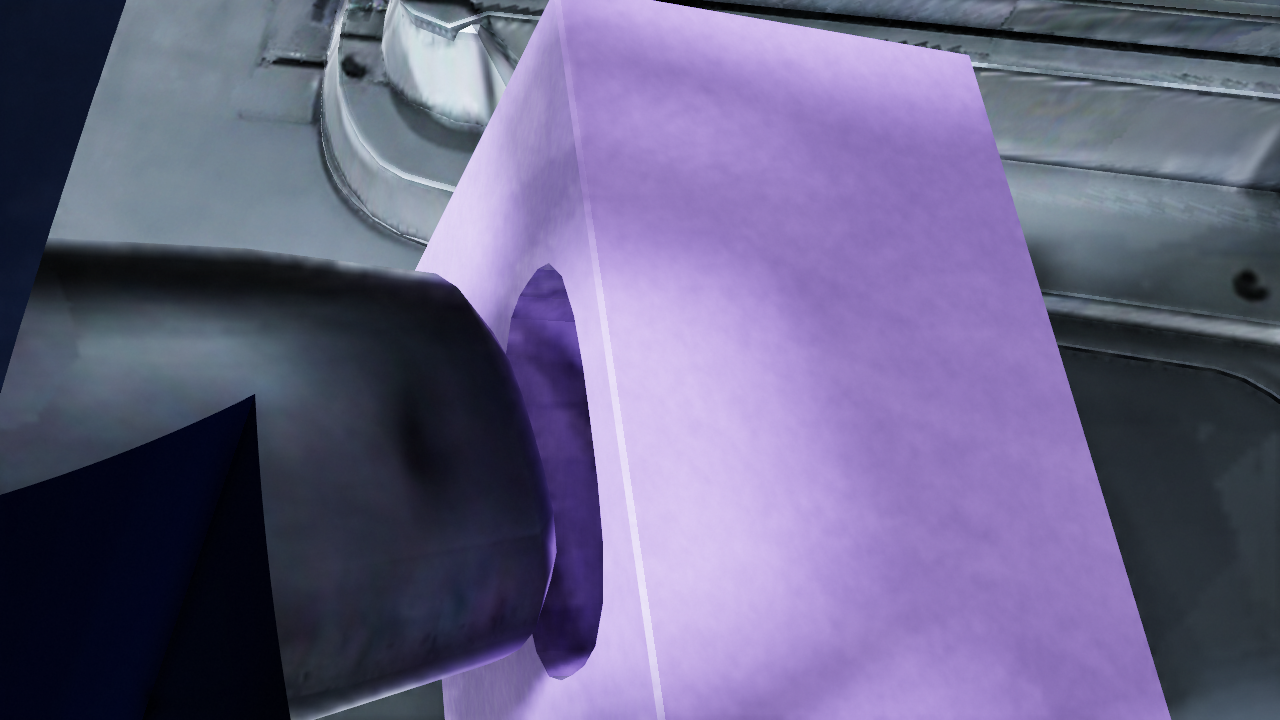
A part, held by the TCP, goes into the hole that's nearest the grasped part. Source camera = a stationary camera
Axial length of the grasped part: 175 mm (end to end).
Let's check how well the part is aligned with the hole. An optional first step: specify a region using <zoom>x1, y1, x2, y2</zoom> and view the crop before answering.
<zoom>60, 0, 780, 720</zoom>
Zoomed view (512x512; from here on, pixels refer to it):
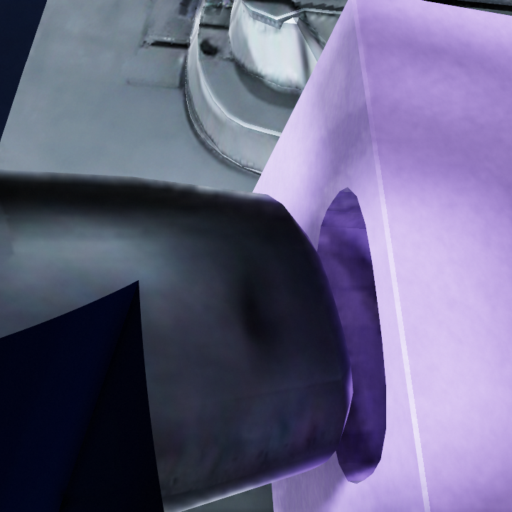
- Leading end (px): (304, 329)
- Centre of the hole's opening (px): (347, 331)
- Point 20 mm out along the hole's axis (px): (219, 329)
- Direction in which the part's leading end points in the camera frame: [0.72, -0.01, 0.69]
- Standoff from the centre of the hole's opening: 6.9 mm
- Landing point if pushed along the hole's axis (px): (347, 329)
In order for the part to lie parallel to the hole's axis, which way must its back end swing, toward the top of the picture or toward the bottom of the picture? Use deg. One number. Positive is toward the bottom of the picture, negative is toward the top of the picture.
-4.3
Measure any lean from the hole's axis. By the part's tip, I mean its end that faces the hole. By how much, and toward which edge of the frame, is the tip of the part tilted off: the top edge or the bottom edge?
4.3° toward the top edge
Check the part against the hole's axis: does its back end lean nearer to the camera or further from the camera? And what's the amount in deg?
Nearer, 19.3°
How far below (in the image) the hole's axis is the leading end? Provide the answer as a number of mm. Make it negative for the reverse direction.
-0.2
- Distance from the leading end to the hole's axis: 0.4 mm
